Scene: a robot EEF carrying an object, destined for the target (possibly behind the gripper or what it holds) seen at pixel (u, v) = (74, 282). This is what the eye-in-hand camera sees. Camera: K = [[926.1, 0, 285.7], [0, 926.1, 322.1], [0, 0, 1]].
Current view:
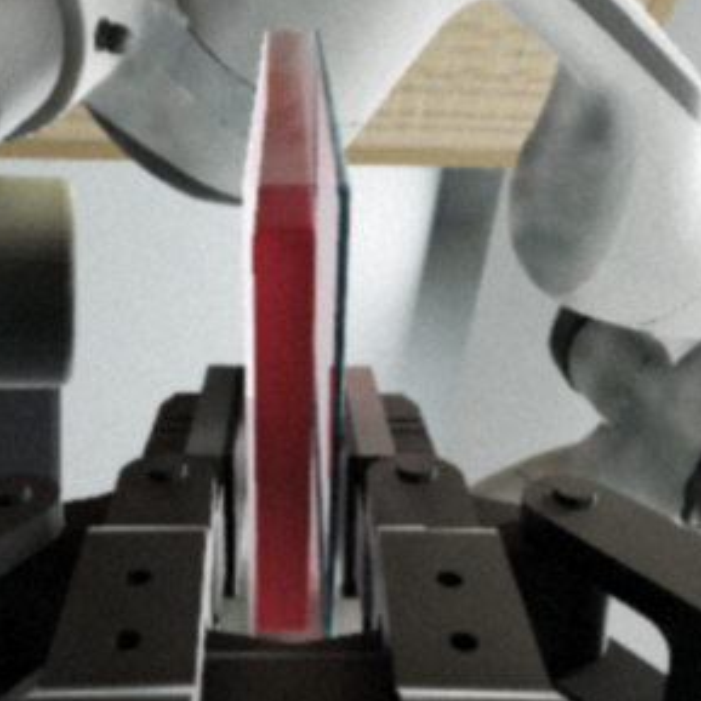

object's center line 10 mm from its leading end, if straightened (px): (305, 294)

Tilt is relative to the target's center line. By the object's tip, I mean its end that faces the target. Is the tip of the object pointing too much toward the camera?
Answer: No

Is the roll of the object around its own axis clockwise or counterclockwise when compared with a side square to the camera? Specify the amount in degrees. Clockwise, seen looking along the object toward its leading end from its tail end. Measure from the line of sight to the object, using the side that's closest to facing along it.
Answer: 24.3 degrees counterclockwise
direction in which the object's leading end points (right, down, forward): [-1.00, -0.01, 0.00]
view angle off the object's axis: 88.3 degrees
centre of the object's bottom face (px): (259, 293)
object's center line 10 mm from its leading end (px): (307, 293)

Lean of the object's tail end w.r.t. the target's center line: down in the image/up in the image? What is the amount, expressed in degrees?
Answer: 0.4 degrees up

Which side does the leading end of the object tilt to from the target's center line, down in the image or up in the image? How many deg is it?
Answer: 0.4 degrees down

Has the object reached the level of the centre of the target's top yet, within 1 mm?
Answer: no
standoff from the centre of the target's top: 37 mm
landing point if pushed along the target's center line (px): (76, 291)
